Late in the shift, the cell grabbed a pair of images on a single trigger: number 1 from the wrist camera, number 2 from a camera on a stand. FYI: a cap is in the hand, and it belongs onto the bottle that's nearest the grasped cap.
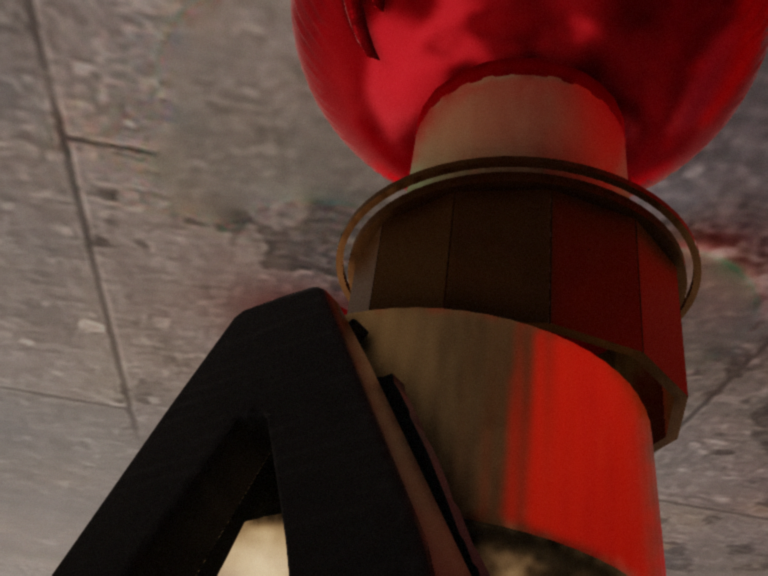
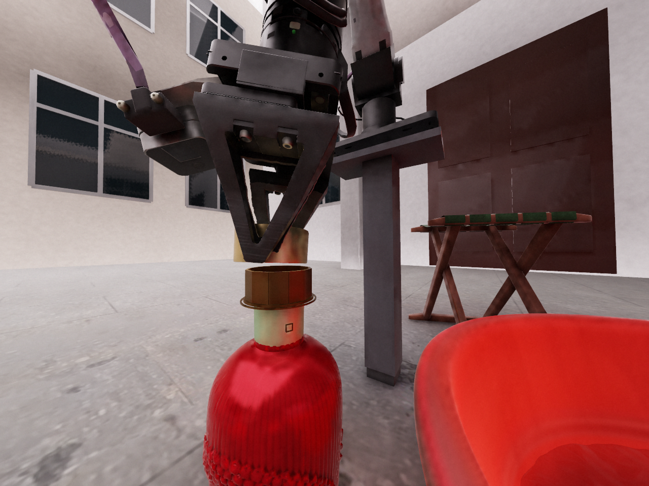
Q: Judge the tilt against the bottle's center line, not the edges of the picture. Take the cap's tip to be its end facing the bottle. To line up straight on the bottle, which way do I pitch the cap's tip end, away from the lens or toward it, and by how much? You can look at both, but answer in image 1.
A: Toward the lens, 5°
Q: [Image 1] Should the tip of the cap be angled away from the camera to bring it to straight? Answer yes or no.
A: no
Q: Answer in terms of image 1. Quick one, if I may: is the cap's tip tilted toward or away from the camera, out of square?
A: Away
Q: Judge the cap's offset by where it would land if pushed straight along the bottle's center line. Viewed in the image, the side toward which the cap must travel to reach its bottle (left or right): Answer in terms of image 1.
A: Right
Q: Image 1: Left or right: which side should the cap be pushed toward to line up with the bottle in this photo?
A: right
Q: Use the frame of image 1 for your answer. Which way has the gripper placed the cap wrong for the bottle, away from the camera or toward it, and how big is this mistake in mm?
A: Toward the camera, 0.9 mm.
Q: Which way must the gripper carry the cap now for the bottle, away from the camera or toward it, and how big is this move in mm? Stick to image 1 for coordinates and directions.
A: Away from the camera, 0.9 mm.
